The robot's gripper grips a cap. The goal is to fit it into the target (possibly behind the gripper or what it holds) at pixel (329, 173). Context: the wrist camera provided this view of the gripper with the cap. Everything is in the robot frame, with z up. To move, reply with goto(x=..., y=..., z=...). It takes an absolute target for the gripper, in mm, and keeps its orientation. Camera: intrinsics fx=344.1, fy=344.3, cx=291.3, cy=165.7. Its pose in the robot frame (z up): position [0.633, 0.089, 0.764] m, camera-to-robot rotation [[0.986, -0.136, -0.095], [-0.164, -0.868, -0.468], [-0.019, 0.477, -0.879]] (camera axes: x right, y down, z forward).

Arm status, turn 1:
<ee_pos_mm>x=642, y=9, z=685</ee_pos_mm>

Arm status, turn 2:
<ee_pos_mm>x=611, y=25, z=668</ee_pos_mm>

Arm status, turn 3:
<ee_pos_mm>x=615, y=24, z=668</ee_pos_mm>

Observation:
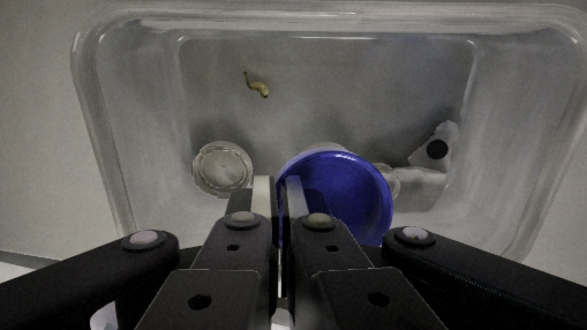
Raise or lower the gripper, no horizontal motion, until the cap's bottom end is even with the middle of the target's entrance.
goto(x=615, y=24, z=658)
